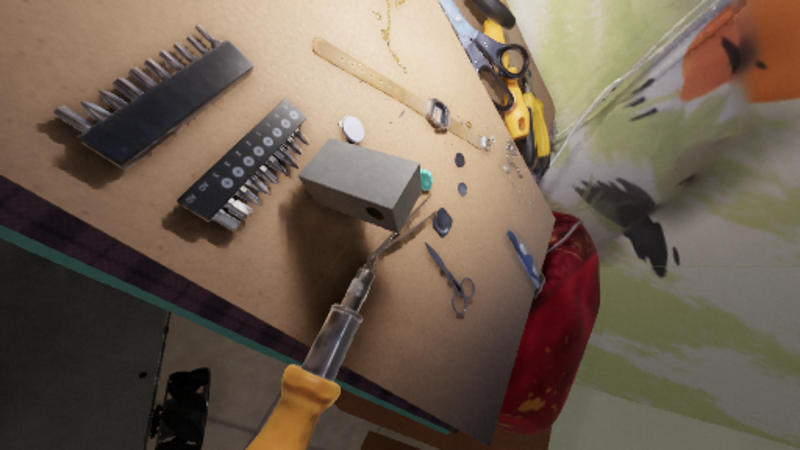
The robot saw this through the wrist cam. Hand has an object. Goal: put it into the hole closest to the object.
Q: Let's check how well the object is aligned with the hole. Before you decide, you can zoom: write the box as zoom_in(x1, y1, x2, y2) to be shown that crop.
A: zoom_in(290, 170, 450, 330)
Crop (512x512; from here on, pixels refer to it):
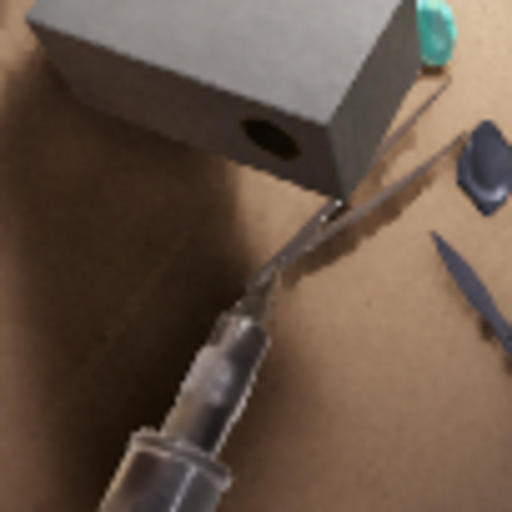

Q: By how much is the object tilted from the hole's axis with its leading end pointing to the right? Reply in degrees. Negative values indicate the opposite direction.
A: -3

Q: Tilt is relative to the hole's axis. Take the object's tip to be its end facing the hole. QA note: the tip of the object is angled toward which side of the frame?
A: Left

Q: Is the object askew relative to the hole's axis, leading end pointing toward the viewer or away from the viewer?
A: Away

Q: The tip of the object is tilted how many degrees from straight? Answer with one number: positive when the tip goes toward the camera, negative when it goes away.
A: -6°

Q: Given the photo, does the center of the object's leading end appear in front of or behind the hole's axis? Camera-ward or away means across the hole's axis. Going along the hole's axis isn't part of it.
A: Behind

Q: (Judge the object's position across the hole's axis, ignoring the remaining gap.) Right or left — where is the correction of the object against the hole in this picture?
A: Left

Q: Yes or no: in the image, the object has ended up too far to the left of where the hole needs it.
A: No

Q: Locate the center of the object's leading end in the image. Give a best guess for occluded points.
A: (277, 262)

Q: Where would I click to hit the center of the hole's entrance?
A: (270, 139)

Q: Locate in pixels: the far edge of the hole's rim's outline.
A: (265, 150)

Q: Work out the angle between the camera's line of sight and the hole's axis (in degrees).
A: 66

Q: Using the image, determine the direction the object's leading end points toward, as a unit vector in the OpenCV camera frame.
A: [0.37, -0.79, 0.50]

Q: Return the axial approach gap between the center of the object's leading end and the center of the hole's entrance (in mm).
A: 14.8

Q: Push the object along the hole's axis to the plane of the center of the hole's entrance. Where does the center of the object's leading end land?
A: (313, 200)
